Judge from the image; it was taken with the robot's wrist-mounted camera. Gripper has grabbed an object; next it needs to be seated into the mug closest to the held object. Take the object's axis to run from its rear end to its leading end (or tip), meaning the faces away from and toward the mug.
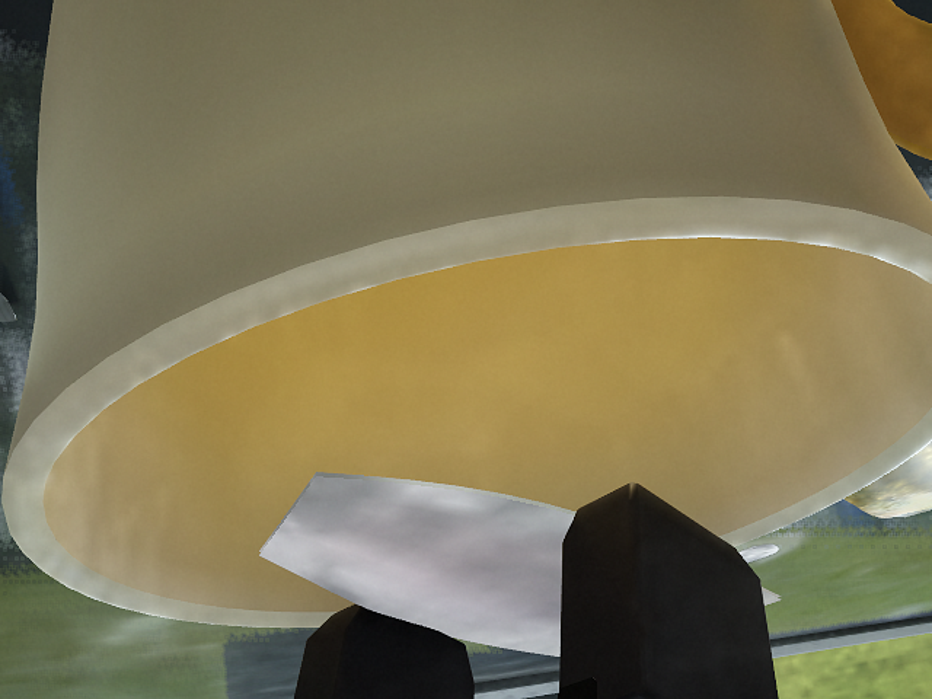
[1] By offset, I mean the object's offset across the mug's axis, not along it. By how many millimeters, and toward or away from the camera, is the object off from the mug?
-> 1.6 mm away from the camera.

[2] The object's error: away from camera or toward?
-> Away from the camera.

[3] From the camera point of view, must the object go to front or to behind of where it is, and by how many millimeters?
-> To front, 1.6 mm

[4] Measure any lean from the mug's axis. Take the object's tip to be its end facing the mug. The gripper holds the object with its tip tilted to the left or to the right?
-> The tip is tilted to the right.

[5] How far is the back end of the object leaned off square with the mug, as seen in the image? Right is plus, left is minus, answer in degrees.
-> -5°

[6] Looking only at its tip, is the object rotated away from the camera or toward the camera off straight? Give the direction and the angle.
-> Away from the camera, 5°

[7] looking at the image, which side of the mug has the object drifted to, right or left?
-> left
